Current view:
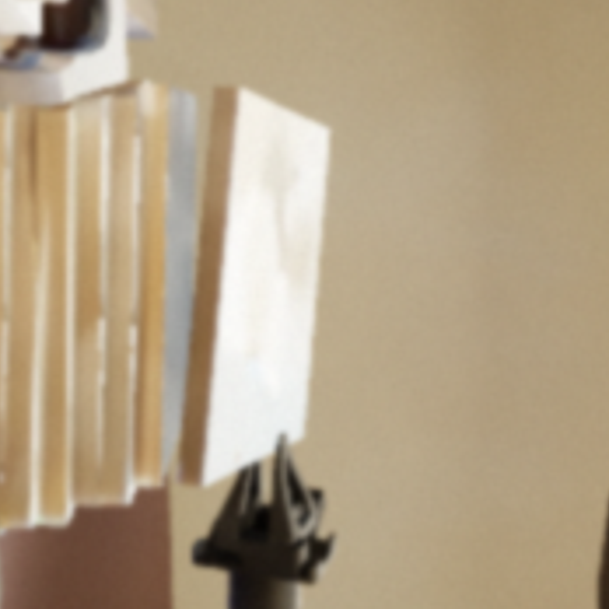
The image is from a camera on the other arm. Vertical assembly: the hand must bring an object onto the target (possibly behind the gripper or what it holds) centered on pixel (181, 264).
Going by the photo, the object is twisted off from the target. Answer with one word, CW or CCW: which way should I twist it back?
CCW
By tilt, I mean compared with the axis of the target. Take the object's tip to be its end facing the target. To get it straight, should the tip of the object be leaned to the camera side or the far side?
Lean it 16.4° to the camera side.
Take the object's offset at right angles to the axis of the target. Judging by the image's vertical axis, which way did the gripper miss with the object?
Down
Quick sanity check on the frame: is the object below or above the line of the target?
Below
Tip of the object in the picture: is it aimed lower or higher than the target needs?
higher
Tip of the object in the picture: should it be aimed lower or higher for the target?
lower
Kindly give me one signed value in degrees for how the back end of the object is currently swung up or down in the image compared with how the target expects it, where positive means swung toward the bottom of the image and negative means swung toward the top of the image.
+4.2°
